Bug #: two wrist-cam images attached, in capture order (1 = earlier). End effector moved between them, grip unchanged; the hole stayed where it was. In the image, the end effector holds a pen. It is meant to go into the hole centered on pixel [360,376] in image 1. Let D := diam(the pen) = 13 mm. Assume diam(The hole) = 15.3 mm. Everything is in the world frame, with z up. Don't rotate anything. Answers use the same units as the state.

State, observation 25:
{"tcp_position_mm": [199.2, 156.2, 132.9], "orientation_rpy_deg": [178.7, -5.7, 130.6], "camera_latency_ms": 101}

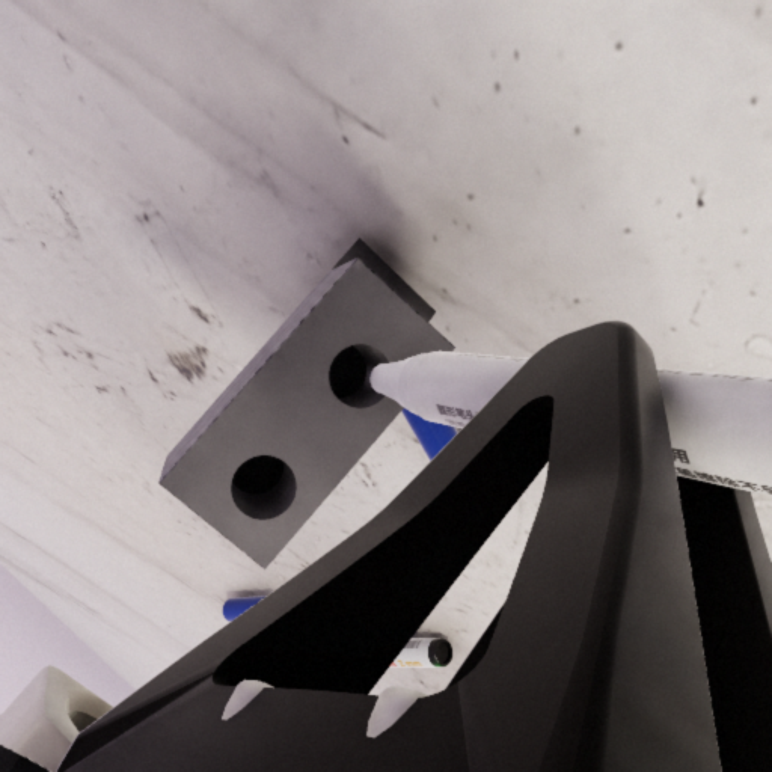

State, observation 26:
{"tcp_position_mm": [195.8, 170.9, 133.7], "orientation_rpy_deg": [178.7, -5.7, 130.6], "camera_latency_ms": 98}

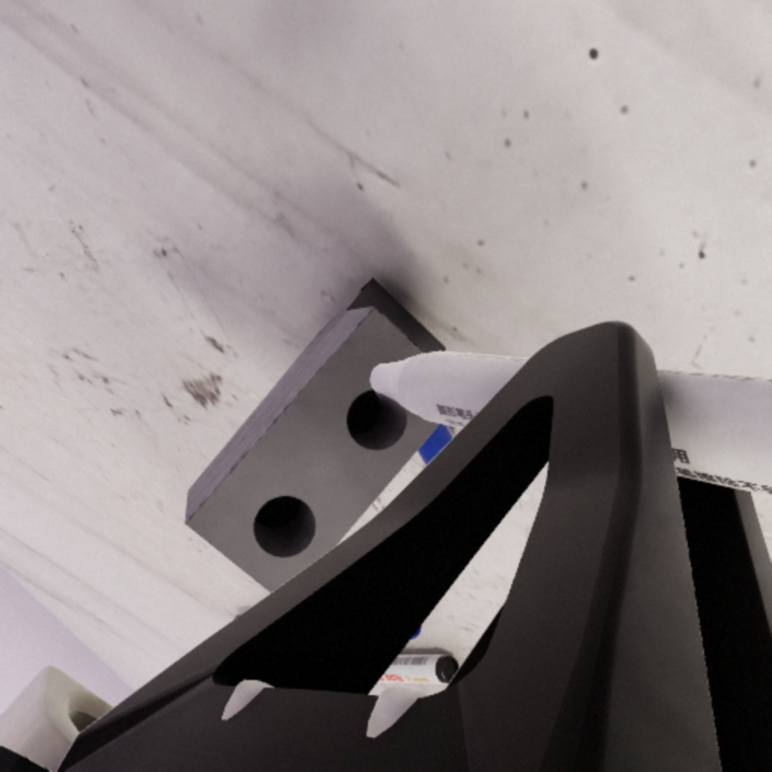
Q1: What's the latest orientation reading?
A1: [178.7, -5.7, 130.6]
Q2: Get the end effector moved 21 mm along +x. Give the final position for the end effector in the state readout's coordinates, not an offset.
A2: [216.8, 170.9, 133.7]
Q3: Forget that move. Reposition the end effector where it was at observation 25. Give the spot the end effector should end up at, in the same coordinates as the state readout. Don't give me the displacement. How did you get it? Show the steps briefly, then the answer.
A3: Now at [195.8, 170.9, 133.7]
Move by [3.4, -14.7, -0.8]
x: 195.8 + 3.4 = 199.2
y: 170.9 - 14.7 = 156.2
z: 133.7 - 0.8 = 132.9
So: [199.2, 156.2, 132.9]
